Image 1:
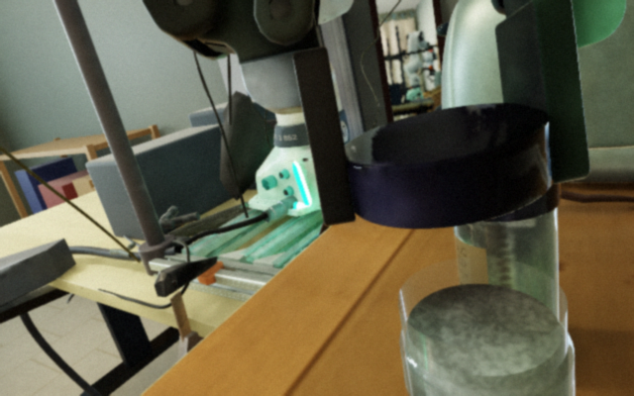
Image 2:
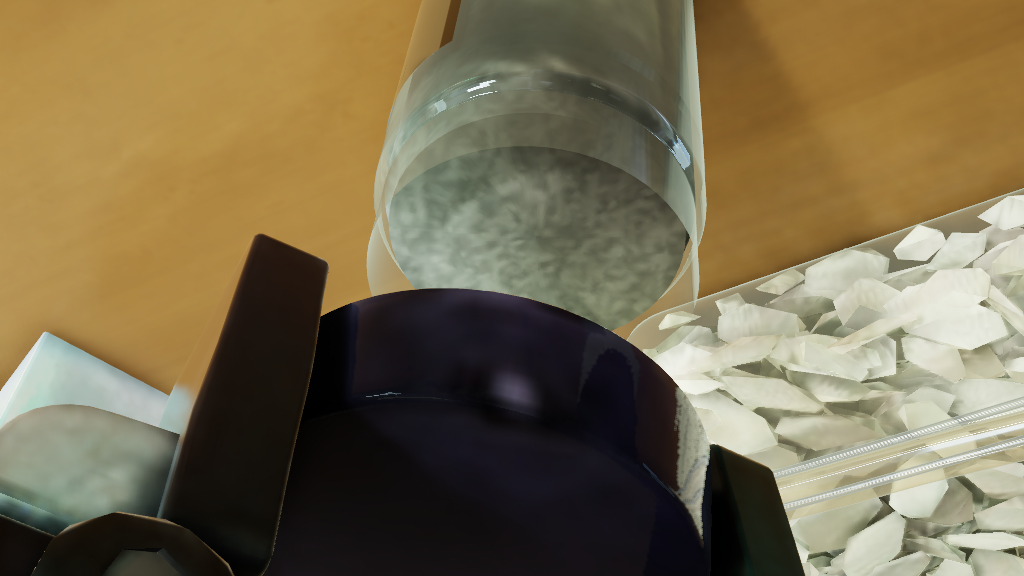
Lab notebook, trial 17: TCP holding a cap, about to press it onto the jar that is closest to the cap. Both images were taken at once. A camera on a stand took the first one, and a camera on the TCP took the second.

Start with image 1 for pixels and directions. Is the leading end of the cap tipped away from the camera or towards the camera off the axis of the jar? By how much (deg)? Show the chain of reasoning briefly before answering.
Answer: If it were straight, the cap would be seen about 70° from end-on
It's seen about 69° from end-on
Its rear end leans 70 - 69 = 1° towards the camera, so its leading end points away from the camera
So: away, 1 degree
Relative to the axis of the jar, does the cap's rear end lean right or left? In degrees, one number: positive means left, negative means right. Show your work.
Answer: Leading end at (444, 184)
10 mm back along its center line: (437, 143)
If it were straight, that would be at (440, 142)
The difference has a component of 2.1 px left
At about 4.66 px/mm, that's 2.1 / 4.66 = 0.5 mm
Its rear end leans asin(0.5 / 10) = 3° that way, so its leading end points right
So: +3
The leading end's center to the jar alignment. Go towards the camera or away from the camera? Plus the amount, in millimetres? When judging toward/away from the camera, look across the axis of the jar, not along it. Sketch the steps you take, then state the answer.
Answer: Image 1: leading end at (444, 184), jar at (479, 322)
Image 2: leading end at (479, 459), jar at (536, 238)
Let g be the gap along the axis, d the offset away from image 1's camera, and s the offset to the right in image 1
s ≈ -4.8 mm
In image 1 it looks 30.8 mm out along the axis: 0.79 g + 0.61 d + 0.02 s = 30.8
In image 2 it looks 21.9 mm out along the axis: 0.64 g - 0.58 d + 0.51 s = 21.9
Solving: g = 38.6 mm, d = 0.6 mm
So: towards, 0.6 mm
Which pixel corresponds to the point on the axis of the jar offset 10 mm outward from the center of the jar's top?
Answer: (476, 289)
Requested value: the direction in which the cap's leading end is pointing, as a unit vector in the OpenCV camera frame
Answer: [0.25, 0.91, 0.34]
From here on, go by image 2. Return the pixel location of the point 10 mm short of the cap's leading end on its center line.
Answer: (462, 543)
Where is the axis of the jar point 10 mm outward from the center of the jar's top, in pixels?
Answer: (530, 292)
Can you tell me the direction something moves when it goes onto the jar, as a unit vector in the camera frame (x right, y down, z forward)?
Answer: [0.08, -0.67, 0.74]
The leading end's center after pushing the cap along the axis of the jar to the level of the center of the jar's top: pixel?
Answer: (510, 212)
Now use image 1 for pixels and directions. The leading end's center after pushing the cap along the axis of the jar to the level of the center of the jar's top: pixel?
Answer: (459, 321)
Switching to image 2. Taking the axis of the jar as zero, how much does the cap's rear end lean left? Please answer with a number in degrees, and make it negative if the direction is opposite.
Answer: +3
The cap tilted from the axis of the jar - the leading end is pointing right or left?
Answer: right
